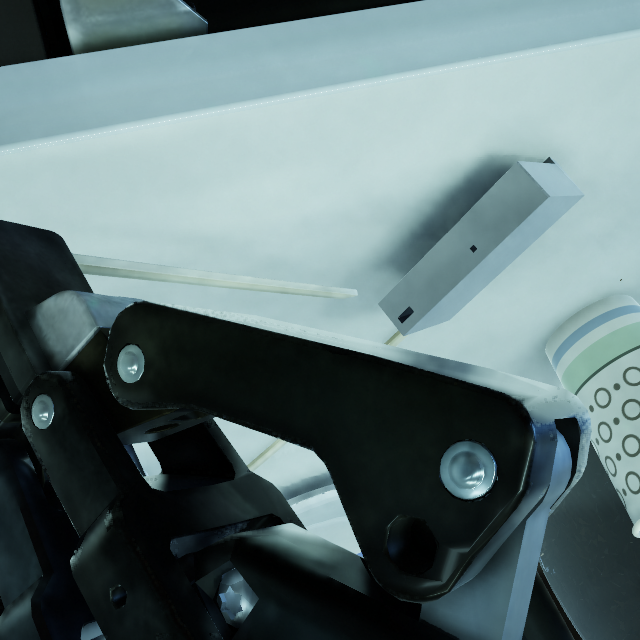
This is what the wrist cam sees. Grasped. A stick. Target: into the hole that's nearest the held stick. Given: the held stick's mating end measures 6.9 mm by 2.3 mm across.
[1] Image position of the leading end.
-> (349, 294)
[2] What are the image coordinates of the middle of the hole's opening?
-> (405, 314)
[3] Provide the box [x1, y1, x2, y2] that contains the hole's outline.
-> [397, 305, 414, 323]
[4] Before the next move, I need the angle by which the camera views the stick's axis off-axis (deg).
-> 27.6°
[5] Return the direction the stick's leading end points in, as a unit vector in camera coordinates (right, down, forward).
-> [0.50, 0.02, 0.87]
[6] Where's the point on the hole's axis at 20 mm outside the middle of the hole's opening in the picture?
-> (381, 322)
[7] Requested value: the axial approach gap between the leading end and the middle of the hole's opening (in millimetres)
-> 40.2 mm
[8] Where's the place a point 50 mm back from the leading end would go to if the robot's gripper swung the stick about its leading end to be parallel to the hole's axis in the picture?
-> (261, 314)
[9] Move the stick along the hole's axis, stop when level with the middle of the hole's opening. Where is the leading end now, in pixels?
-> (402, 282)
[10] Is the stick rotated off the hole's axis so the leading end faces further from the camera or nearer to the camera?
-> further
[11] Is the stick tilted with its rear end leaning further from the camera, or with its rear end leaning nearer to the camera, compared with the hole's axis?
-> nearer
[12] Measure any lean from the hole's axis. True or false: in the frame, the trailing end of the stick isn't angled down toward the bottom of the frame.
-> True
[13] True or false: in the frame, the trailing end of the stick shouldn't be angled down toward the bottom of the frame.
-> False
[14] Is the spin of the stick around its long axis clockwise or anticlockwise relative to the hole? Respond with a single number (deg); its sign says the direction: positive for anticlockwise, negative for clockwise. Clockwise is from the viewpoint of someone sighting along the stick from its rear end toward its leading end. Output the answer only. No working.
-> -27.0
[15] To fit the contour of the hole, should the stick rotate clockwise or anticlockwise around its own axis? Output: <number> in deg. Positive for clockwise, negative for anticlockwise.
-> -27.0
